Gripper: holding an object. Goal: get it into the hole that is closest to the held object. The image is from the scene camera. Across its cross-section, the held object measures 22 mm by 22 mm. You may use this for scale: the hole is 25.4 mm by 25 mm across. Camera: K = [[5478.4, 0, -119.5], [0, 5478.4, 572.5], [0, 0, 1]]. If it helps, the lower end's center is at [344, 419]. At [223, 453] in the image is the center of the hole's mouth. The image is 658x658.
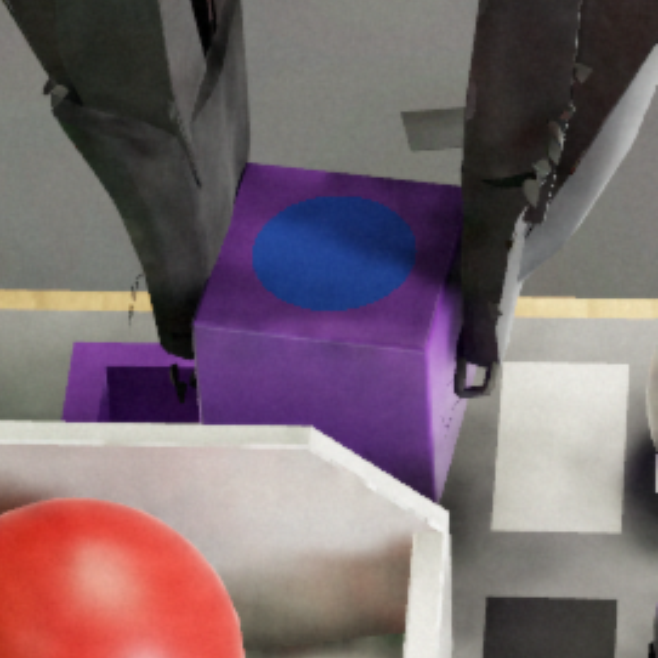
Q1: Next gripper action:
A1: Swing the object's rear end 5° away from the camera, pivoting on its lower end. Roll it 7° counterclockwise, as seen from its rear end. Shift the object 11.6 mm left and 2.8 mm away from the camera. Then guide it straight in.
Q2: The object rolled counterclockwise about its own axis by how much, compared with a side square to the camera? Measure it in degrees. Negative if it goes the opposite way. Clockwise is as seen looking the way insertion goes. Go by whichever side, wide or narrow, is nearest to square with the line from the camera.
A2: -15
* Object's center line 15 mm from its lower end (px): [337, 306]
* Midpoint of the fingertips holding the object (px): [331, 359]
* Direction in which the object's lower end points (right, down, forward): [0.11, 0.67, 0.73]
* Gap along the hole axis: 6.0 mm
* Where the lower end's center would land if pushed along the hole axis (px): [346, 466]
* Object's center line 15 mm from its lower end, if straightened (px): [339, 297]
